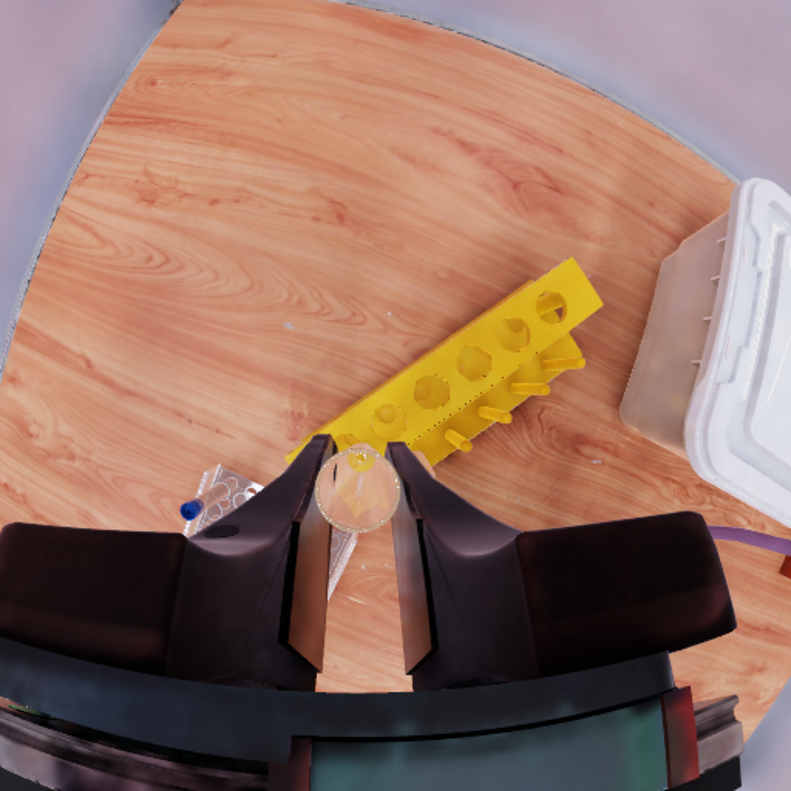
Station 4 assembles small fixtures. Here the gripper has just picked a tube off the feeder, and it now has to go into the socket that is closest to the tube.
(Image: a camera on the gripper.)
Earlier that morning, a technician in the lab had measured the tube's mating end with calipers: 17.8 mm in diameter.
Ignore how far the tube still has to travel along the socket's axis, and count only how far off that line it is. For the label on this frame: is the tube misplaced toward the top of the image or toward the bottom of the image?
Bottom
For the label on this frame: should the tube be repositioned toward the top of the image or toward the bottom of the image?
Top
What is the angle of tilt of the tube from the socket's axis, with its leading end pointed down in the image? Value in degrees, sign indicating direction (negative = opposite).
+7
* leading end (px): (361, 457)
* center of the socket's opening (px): (346, 451)
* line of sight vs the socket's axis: 9°
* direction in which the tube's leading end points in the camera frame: [0.04, 0.06, 1.00]
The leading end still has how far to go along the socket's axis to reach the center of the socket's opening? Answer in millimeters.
Can't tell exactly from nearly end-on: about 1 to 30 mm. A look from the side would settle it.
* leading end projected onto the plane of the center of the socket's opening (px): (361, 456)
